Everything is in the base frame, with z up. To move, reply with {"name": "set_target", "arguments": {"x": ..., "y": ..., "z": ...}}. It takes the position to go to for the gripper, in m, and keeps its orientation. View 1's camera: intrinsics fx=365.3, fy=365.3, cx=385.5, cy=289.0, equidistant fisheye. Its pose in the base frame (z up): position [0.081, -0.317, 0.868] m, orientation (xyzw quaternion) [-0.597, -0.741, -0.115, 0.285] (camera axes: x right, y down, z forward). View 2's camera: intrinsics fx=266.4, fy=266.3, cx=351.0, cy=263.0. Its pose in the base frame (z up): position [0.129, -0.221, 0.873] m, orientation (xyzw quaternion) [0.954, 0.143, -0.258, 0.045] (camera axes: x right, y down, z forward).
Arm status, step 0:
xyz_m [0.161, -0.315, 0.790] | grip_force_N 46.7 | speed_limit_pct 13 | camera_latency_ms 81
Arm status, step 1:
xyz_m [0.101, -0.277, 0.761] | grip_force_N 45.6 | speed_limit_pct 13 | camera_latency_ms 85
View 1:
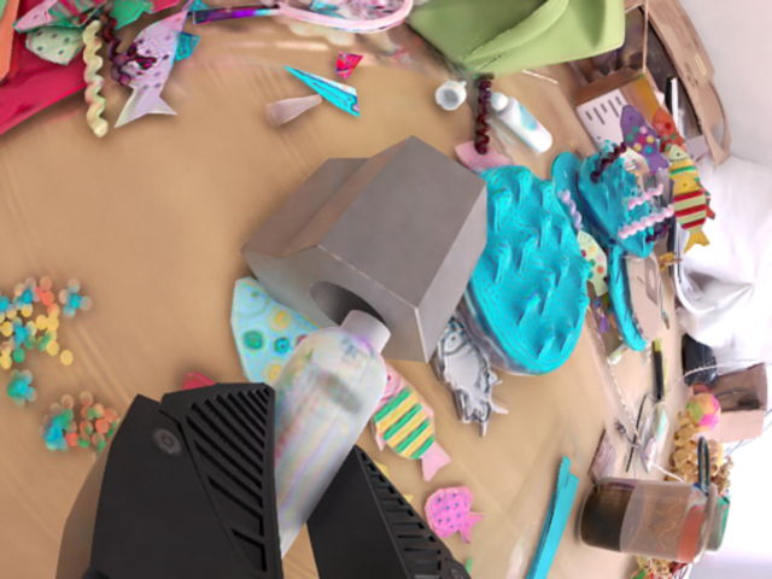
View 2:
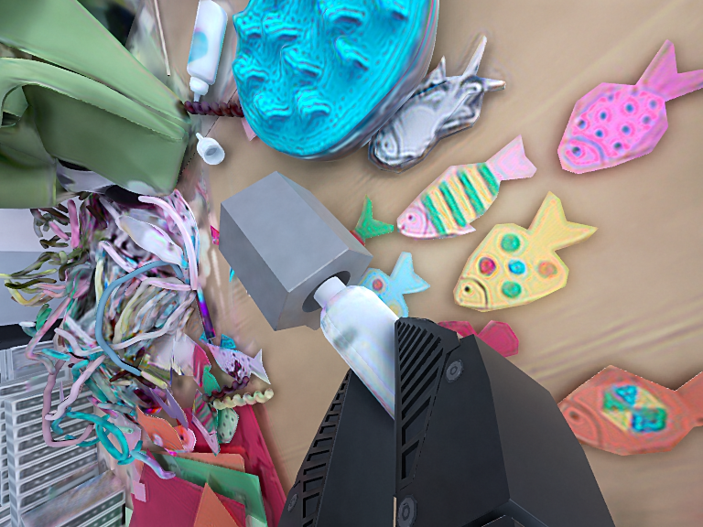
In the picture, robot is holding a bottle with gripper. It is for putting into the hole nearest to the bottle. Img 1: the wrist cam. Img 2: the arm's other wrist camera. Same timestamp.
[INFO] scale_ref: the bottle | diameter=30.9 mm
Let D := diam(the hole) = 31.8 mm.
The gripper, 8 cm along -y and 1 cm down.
{"name": "set_target", "arguments": {"x": 0.101, "y": -0.357, "z": 0.751}}

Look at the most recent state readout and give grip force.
45.6 N
